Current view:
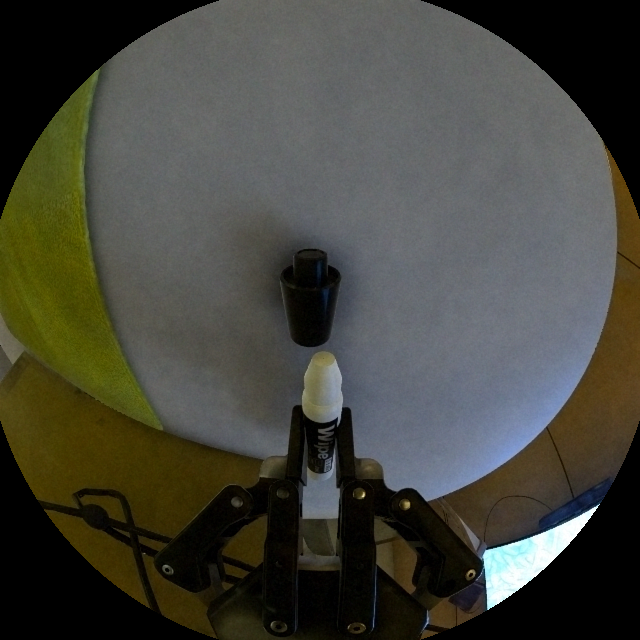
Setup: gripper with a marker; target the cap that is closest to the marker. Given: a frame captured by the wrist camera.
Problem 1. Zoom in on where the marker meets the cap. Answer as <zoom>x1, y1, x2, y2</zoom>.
<zoom>260, 310, 400, 450</zoom>
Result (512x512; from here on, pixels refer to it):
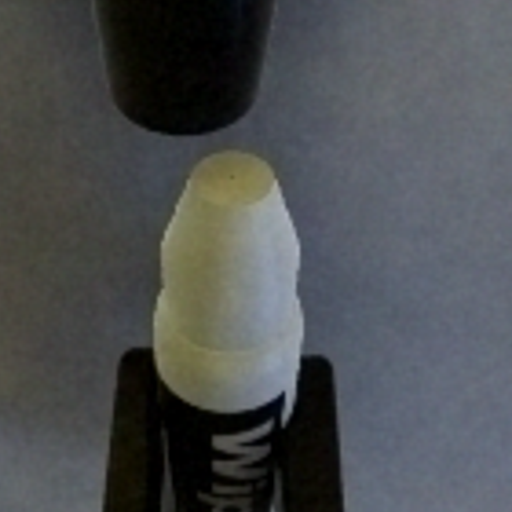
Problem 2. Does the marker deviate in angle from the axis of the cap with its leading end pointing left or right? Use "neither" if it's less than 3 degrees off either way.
neither
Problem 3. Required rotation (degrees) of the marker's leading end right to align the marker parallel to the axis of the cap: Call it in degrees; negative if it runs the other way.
1
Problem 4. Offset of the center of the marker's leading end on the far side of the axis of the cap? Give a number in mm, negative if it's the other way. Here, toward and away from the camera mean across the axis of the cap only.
-8.1
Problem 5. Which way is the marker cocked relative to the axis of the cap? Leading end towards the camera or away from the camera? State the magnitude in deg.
5 degrees away
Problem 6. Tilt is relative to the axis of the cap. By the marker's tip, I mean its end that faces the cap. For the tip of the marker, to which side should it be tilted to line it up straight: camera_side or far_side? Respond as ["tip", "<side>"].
["tip", "camera_side"]
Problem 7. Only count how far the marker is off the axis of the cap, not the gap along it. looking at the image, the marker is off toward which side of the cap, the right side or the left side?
the right side
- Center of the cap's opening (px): [183, 81]
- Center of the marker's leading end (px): [232, 177]
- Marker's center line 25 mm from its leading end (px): [227, 334]
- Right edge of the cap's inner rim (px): [257, 84]
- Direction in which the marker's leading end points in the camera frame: [0.01, -0.84, -0.54]
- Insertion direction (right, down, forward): [0.03, -0.79, -0.61]
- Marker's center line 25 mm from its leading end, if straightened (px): [223, 319]
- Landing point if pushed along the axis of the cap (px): [235, 140]
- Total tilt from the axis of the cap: 5 degrees
